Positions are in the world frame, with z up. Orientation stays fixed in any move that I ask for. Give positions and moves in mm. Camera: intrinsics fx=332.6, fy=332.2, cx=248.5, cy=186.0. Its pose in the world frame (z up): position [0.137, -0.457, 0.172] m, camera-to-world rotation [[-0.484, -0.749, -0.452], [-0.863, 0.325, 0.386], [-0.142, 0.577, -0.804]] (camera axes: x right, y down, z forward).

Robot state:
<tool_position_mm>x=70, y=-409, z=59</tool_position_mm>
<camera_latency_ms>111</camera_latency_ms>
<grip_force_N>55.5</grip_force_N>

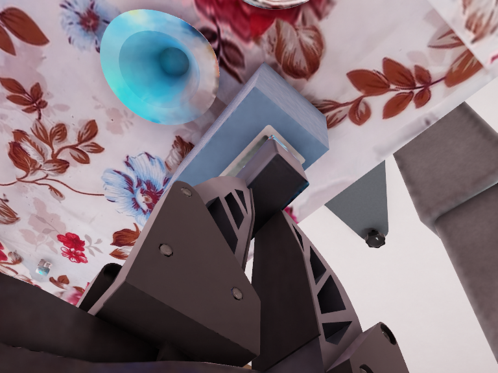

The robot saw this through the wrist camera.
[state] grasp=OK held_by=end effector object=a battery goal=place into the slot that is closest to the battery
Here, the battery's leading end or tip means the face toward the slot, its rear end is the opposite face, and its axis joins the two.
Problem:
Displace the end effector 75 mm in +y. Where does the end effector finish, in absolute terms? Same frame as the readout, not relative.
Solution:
x=70, y=-334, z=59
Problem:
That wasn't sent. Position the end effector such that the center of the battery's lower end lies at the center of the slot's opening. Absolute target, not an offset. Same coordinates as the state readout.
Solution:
x=67, y=-403, z=50
